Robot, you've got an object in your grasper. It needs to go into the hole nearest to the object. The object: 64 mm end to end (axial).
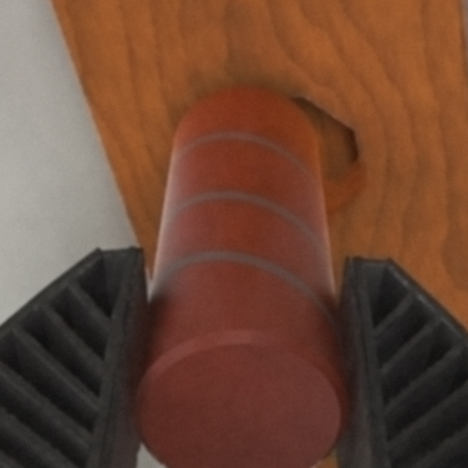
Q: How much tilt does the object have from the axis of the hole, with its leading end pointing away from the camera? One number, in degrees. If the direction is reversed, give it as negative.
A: 8

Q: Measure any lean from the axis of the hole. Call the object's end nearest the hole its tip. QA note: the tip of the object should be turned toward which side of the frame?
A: Right

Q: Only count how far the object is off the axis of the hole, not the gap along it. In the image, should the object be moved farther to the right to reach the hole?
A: Yes

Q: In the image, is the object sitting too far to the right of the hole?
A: No

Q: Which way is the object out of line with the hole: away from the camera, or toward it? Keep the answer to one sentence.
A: It is out of line toward the camera.

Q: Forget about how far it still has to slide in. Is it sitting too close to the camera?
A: Yes

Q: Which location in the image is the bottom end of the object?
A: (245, 148)

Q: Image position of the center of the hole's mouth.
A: (287, 165)

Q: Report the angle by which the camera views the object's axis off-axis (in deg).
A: 28 degrees

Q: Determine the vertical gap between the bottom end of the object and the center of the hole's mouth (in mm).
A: 4 mm

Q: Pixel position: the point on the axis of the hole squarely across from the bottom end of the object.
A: (283, 179)
